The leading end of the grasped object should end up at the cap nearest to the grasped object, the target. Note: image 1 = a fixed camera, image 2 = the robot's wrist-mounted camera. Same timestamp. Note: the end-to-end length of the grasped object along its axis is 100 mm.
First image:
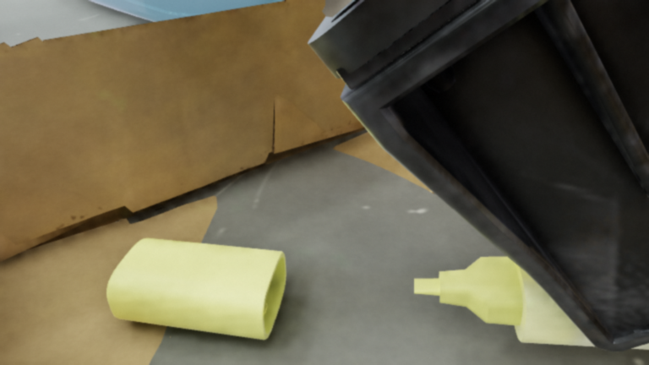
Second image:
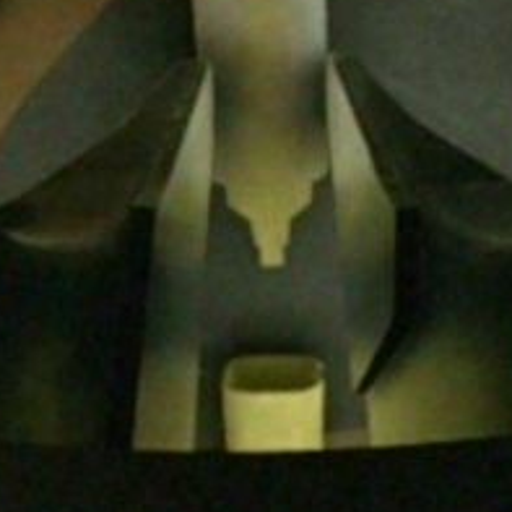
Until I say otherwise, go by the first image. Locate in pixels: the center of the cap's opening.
(275, 293)
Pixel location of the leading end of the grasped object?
(414, 286)
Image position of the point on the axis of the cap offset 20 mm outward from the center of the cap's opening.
(350, 302)
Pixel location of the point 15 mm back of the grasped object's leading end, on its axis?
(478, 288)
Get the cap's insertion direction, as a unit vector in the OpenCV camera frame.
[-0.99, -0.08, 0.14]
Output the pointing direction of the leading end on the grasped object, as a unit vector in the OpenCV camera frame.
[-0.98, 0.00, 0.19]
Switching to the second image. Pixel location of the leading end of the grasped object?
(272, 263)
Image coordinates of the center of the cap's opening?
(272, 373)
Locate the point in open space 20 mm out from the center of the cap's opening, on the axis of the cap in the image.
(271, 302)
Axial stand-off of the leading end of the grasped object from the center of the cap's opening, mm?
35.2 mm
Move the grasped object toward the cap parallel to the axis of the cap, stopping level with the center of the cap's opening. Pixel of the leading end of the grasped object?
(275, 396)
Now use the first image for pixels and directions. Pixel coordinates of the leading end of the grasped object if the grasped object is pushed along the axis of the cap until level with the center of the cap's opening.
(272, 269)
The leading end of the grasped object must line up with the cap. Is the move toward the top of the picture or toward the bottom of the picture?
Down
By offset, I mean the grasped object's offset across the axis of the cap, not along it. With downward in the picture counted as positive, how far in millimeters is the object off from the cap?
-5.9 mm
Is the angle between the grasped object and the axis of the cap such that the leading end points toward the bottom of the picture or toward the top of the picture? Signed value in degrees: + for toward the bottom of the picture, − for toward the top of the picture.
4
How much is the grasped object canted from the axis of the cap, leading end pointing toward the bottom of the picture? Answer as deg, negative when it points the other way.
4
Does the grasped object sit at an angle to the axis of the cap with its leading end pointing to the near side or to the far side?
Far side
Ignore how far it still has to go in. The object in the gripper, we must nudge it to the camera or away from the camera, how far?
Away from the camera, 6.8 mm.
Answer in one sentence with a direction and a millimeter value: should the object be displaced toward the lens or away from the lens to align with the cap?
It should be displaced 6.8 mm away from the lens.
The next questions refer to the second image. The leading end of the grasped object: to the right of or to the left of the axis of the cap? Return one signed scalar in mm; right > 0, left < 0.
0.5
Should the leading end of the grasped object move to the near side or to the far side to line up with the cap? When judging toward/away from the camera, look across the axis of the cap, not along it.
Far side
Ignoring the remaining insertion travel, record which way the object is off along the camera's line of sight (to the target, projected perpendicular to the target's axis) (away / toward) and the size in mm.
Toward, 9.0 mm
